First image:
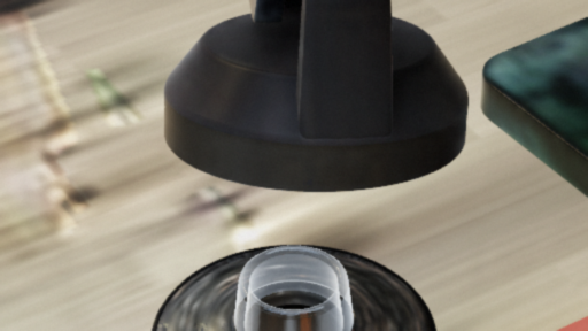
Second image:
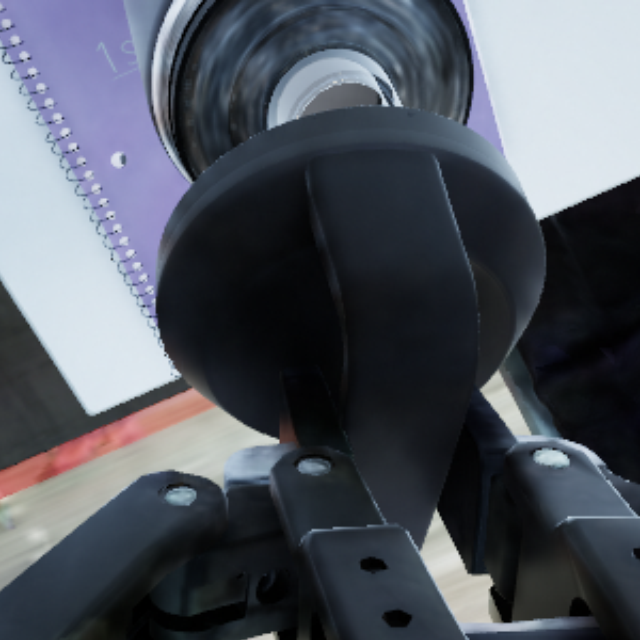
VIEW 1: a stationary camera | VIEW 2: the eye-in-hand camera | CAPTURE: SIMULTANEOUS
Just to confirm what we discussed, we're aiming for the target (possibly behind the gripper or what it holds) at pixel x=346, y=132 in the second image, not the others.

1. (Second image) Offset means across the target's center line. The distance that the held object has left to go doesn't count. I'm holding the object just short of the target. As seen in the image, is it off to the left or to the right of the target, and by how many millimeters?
To the left, 8.4 mm
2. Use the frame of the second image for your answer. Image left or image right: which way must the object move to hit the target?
Image right
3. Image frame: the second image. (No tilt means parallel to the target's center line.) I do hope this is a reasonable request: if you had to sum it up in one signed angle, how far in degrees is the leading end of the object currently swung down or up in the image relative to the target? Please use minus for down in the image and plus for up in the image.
+14°
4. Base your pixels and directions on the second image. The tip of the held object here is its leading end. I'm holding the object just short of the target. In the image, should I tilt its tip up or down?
Down
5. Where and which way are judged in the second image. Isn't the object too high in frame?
No
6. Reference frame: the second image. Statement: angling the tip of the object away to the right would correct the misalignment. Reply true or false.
false
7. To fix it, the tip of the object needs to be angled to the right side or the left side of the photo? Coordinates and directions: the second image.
It needs to be angled to the left side.
